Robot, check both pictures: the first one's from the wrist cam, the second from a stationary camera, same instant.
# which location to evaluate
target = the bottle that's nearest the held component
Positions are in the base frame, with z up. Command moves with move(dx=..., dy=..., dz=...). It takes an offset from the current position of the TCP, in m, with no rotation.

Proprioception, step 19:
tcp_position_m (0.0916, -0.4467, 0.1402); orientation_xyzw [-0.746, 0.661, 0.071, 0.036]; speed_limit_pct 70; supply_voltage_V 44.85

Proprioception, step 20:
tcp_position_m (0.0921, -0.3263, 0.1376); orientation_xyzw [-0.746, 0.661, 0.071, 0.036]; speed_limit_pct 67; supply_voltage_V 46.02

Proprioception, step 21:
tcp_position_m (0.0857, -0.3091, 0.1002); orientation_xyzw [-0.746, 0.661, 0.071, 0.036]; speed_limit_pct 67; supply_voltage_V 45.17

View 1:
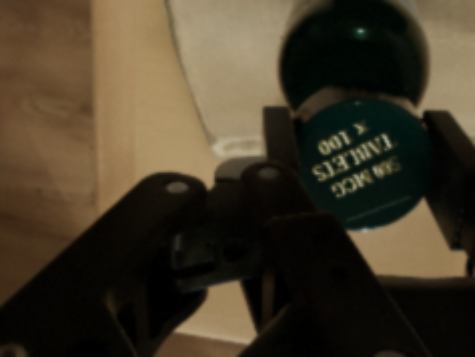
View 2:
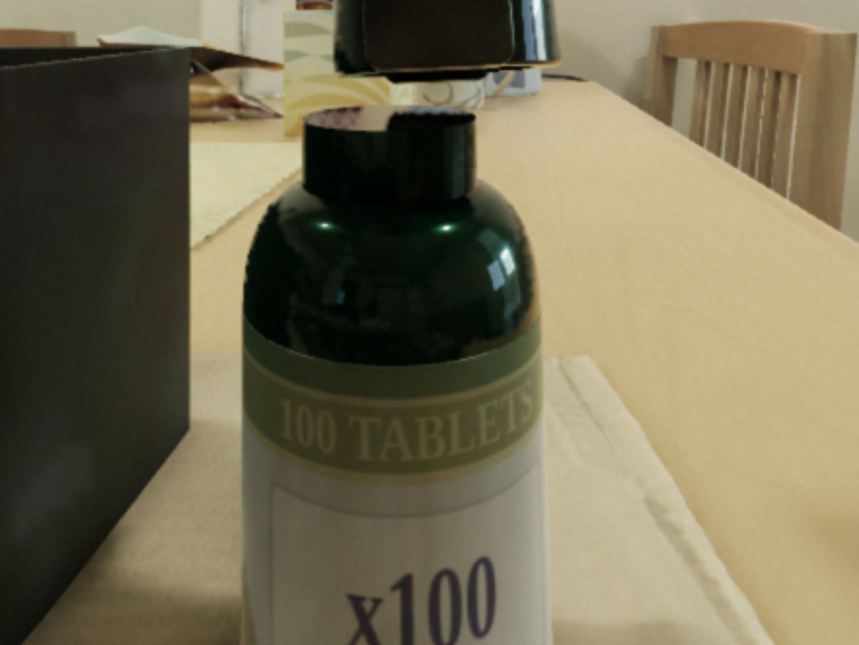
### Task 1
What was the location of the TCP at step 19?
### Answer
(0.0916, -0.4467, 0.1402)

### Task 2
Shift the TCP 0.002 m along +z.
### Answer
move(dx=0.0000, dy=0.0000, dz=0.0020)

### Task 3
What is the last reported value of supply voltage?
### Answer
45.17 V
